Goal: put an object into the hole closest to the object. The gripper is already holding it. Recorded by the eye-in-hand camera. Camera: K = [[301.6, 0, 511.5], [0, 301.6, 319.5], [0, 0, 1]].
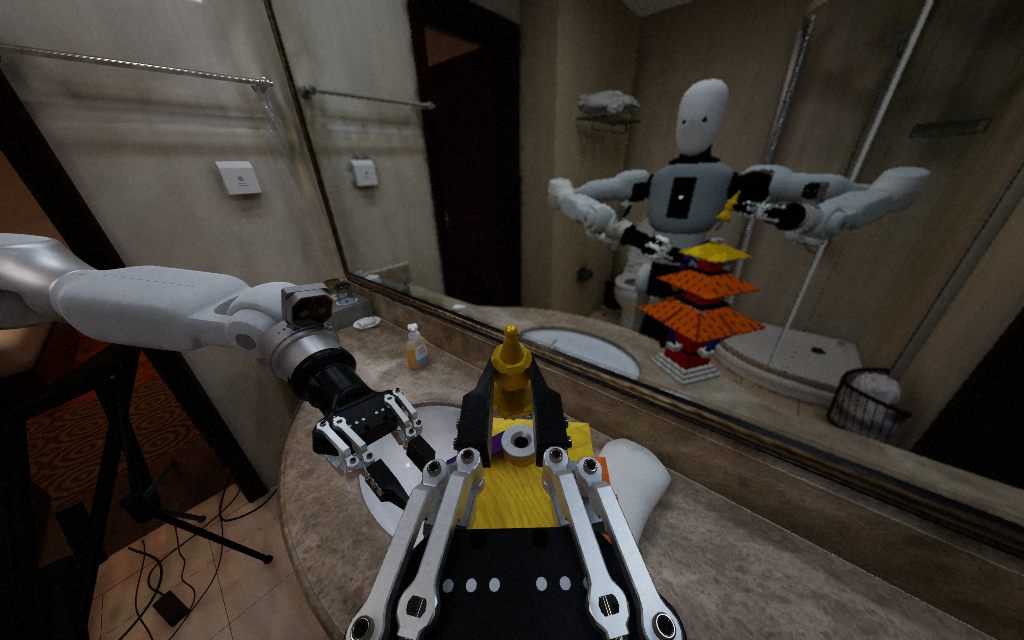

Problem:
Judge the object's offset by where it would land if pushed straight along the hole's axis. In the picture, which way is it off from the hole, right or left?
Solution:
left
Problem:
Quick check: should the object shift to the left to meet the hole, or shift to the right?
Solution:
It should shift to the right.
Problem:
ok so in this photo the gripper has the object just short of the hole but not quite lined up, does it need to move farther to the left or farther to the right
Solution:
farther to the right
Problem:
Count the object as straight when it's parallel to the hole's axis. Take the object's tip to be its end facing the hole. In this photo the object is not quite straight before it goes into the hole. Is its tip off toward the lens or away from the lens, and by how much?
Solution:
Away from the lens, 20°
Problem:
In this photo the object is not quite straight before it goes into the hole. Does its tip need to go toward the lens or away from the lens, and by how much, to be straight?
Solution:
Toward the lens, 20°
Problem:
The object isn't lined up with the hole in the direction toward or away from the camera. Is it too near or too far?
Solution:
Too far
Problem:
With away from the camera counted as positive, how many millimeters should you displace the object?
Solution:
-6.4 mm
